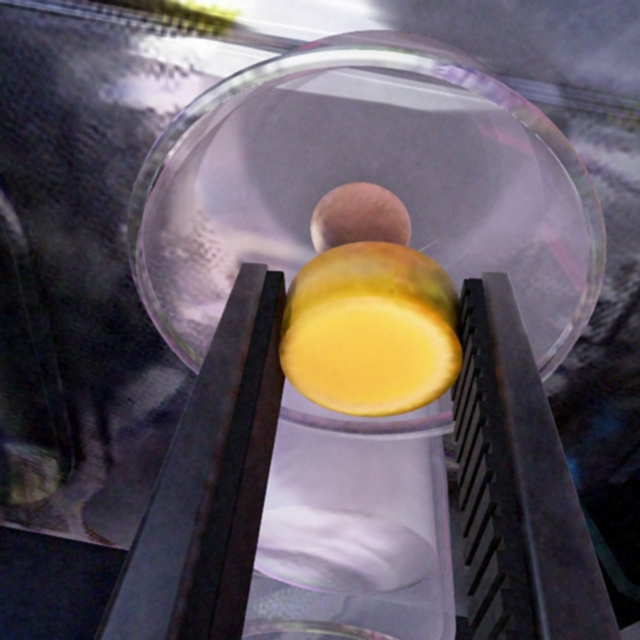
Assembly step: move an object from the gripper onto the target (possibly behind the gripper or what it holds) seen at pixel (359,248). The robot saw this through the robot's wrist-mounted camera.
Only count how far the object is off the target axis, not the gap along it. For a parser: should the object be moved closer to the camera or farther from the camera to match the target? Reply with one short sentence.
It should be moved farther from the camera.
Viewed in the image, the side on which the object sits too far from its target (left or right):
Right
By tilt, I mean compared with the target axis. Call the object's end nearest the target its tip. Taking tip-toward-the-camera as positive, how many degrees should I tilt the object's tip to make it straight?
-2 degrees
